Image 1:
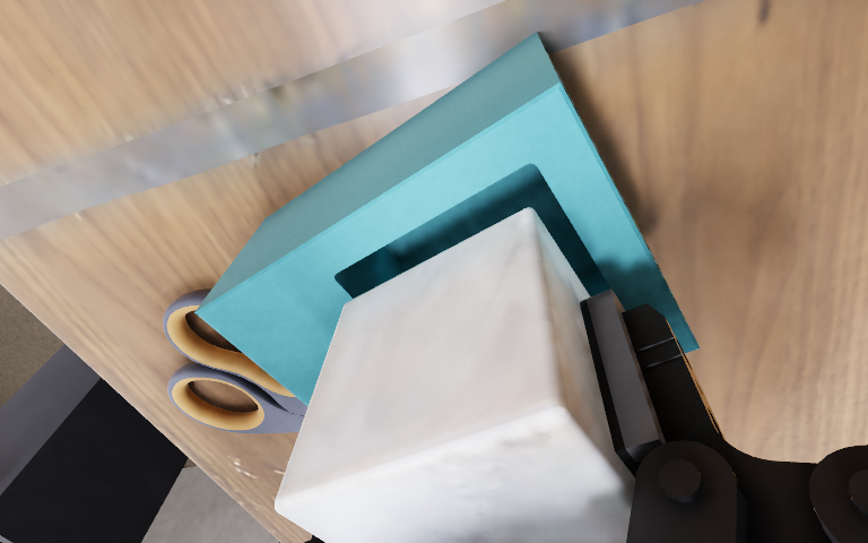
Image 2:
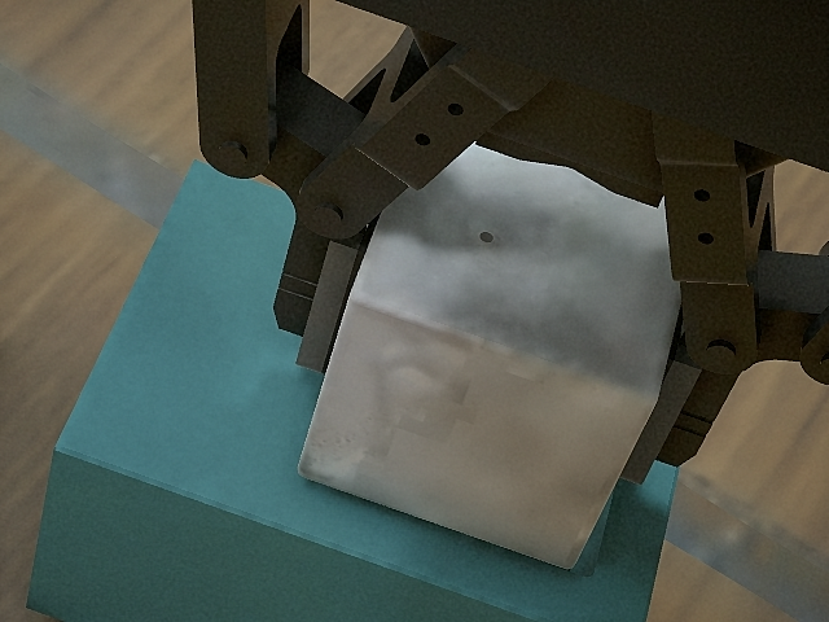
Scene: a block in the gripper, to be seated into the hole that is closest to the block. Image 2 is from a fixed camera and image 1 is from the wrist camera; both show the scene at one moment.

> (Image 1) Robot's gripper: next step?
Shift the block 0.51 cm closer to the camera. Then push it straight in.
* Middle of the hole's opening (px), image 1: [487, 306]
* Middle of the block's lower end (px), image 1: [487, 329]
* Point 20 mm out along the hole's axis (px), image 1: [487, 363]
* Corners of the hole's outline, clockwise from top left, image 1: [331, 276], [533, 160], [639, 335], [455, 404]
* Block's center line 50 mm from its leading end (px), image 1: [489, 527]
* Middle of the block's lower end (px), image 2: [467, 416]
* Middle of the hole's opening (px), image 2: [480, 414]
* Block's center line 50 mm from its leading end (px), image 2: [533, 248]
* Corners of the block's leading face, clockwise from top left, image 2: [371, 272], [626, 361], [571, 574], [293, 477]
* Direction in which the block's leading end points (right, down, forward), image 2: [-0.21, 0.62, 0.75]
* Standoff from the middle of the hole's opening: 0.32 cm
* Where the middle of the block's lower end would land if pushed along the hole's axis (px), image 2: [463, 426]
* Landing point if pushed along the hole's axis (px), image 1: [487, 321]

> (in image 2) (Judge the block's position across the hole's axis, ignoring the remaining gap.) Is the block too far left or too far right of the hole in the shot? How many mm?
Left, 2.2 mm

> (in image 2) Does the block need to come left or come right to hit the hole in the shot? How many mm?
Right, 2.2 mm

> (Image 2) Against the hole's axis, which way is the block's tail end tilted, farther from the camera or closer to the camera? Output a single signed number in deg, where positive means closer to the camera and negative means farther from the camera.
1
